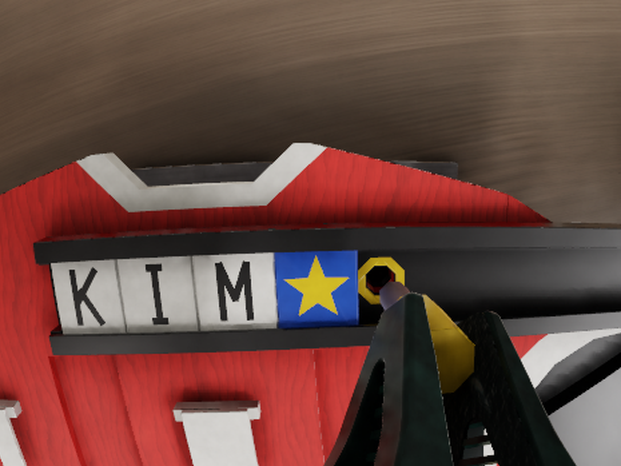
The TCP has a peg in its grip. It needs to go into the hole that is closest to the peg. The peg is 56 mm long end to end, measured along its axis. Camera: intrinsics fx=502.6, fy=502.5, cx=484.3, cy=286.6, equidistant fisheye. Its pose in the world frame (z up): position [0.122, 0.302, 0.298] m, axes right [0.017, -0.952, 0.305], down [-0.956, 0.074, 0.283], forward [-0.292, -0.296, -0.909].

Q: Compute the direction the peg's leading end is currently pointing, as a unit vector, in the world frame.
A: [-0.01, 0.06, -1.00]
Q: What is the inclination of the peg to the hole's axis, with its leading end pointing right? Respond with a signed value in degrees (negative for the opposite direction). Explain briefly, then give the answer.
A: Leading end at (392, 292)
50 mm back along its center line: (433, 352)
If it were straight, that would be at (421, 356)
The difference has a component of 12.6 px right
At about 4.32 px/mm, that's 12.6 / 4.32 = 2.9 mm
Its rear end leans asin(2.9 / 50) = 3° that way, so its leading end points left
=> -3
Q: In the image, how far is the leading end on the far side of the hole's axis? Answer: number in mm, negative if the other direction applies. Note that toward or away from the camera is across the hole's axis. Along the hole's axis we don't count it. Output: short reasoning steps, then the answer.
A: Leading end at (392, 292), hole at (380, 280)
Gap along the axis ≈ 27.6 mm
Pushed straight in, it lands at (382, 271)
Its miss has a component of 8.4 px closer to the camera
Scale that way ≈ 2.56 px/mm
Offset = 8.4 / 2.56 = 3.3 mm
=> -3.3
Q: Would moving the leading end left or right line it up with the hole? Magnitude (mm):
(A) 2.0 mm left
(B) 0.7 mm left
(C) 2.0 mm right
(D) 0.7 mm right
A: A
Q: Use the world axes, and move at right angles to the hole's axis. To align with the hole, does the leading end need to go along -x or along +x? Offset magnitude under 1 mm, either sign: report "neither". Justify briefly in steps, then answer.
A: Move right ≈ -2.0 mm, along [0.34, -0.94, 0.00]
Move farther from the camera ≈ 3.3 mm, along [-0.94, -0.34, 0.00]
x: -2.0 × 0.34 + 3.3 × -0.94 = -3.8 mm
=> -x
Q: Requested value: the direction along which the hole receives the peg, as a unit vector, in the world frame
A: [0.00, 0.00, -1.00]
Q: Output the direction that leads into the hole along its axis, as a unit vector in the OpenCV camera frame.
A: [-0.30, -0.28, 0.91]
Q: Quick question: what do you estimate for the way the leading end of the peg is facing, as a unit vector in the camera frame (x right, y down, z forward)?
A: [-0.36, -0.27, 0.89]
